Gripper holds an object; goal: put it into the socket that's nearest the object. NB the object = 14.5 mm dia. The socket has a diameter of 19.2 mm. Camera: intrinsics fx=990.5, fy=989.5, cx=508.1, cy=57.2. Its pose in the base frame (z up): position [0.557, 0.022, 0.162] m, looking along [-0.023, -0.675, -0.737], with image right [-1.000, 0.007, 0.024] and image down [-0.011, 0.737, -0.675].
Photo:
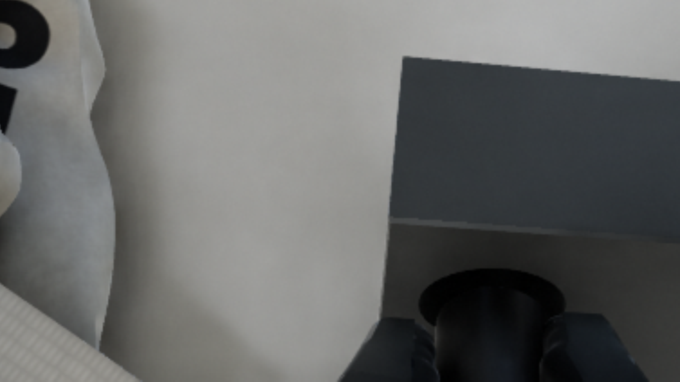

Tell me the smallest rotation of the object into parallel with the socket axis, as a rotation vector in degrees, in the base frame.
[-15, 0, 1]
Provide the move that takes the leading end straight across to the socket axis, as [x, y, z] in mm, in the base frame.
[0.1, 0.0, -2.0]
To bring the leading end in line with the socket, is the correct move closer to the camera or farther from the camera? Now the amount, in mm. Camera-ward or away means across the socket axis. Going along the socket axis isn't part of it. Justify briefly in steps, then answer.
Leading end at (493, 326), socket at (492, 306)
Gap along the axis ≈ 3.9 mm
Pushed straight in, it lands at (493, 298)
Its miss has a component of 7.6 px closer to the camera
Scale that way ≈ 3.79 px/mm
Offset = 7.6 / 3.79 = 2.0 mm
=> 2.0 mm farther
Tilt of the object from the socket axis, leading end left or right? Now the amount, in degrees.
0°
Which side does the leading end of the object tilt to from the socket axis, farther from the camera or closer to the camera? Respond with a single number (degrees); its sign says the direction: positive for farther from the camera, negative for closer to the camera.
15
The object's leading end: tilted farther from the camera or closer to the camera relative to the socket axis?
Farther
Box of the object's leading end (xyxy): [435, 285, 550, 365]
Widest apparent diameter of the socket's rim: 147 px
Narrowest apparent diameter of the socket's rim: 72 px
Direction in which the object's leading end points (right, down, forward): [0.00, -0.53, 0.85]
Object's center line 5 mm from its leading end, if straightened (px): (492, 363)
